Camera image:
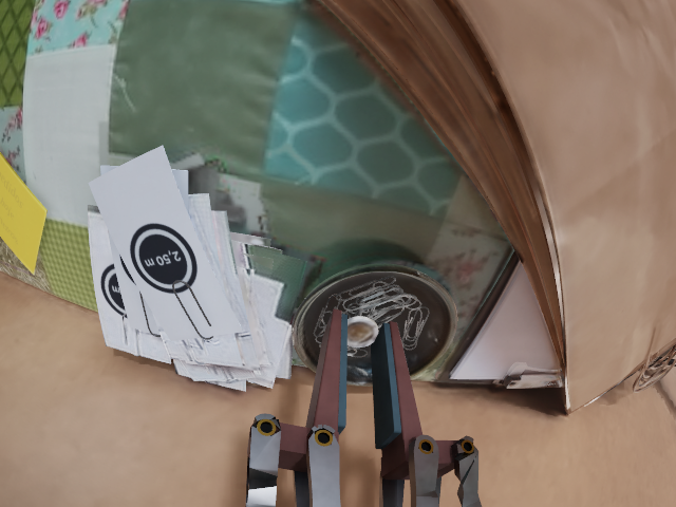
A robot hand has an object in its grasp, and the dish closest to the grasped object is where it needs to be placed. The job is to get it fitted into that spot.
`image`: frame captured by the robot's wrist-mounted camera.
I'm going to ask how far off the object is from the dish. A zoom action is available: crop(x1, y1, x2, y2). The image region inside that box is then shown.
crop(160, 50, 540, 430)
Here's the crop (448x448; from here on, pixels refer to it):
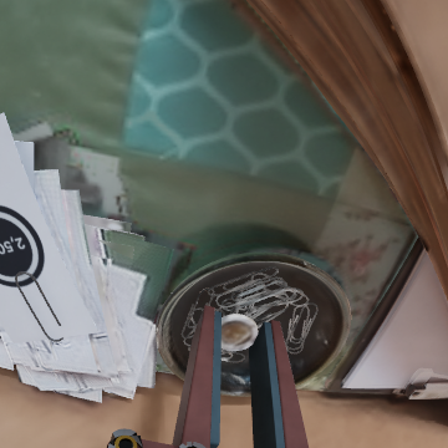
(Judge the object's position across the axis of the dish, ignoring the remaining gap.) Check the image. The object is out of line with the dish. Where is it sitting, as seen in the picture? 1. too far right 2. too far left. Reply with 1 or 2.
2
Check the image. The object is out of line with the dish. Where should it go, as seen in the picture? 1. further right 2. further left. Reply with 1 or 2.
1
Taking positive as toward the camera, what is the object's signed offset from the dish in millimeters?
+10.0 mm
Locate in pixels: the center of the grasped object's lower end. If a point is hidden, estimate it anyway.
(234, 331)
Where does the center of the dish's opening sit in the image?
(256, 340)
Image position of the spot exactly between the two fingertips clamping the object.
(235, 334)
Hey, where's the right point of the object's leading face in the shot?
(257, 329)
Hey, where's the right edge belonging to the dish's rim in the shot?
(347, 326)
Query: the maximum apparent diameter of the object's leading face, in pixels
46
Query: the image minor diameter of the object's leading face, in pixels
34
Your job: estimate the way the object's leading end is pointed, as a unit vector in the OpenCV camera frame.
[0.01, -0.45, 0.89]
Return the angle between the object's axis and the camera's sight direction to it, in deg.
41
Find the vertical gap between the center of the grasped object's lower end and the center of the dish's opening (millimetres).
2.5
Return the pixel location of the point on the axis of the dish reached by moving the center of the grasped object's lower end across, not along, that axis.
(256, 344)
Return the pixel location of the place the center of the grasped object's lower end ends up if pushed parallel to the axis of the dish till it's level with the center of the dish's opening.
(234, 327)
